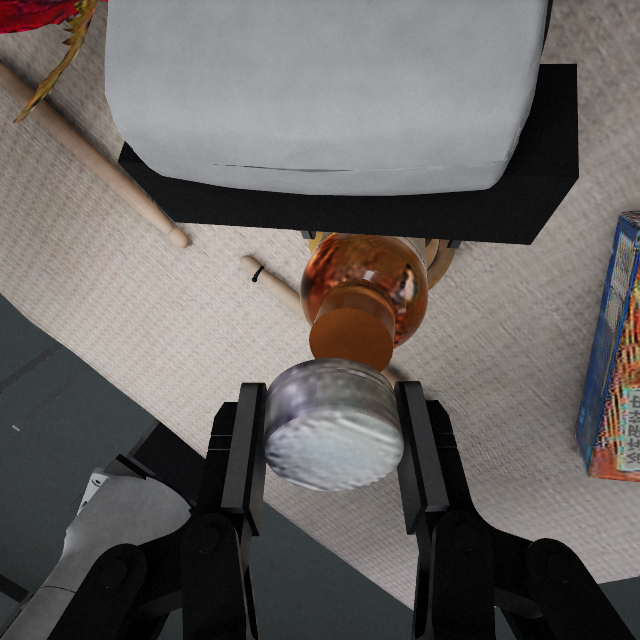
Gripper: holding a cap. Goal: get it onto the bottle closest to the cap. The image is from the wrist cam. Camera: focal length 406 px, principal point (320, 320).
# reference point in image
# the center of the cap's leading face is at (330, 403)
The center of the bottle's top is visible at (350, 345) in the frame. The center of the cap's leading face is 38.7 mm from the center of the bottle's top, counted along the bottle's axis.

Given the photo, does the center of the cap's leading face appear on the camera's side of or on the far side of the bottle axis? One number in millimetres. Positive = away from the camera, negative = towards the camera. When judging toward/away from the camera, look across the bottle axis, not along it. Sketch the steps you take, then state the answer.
Leading end at (330, 403), bottle at (350, 345)
Gap along the axis ≈ 38.7 mm
Pushed straight on, it lands at (350, 338)
Its miss has a component of 7.1 px towards the camera
Scale that way ≈ 2.07 px/mm
Offset = 7.1 / 2.07 = 3.4 mm
Answer: -3.4
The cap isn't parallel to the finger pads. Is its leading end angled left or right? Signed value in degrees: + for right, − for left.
0
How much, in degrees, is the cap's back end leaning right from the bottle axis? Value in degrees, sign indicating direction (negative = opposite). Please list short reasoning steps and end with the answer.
Leading end at (330, 403)
10 mm back along its center line: (331, 430)
If it were straight, that would be at (323, 426)
The difference has a component of 8.6 px right
At about 3.4 px/mm, that's 8.6 / 3.4 = 2.5 mm
Its back end leans asin(2.5 / 10) = 14° that way, so its leading end points left
Answer: 14
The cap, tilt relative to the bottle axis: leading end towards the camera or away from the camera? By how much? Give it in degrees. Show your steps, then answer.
Leading end at (330, 403)
10 mm back along its center line: (331, 430)
If it were straight, that would be at (323, 426)
The difference has a component of 2.1 px away from the camera
At about 2.39 px/mm, that's 2.1 / 2.39 = 0.9 mm
Its back end leans asin(0.9 / 10) = 5° that way, so its leading end points towards the camera
Answer: Towards, 5°
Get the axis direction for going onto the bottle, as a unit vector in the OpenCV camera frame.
[0.23, -0.50, 0.84]
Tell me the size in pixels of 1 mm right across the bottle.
2.5
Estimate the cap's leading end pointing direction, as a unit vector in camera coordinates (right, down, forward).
[-0.01, -0.62, 0.78]
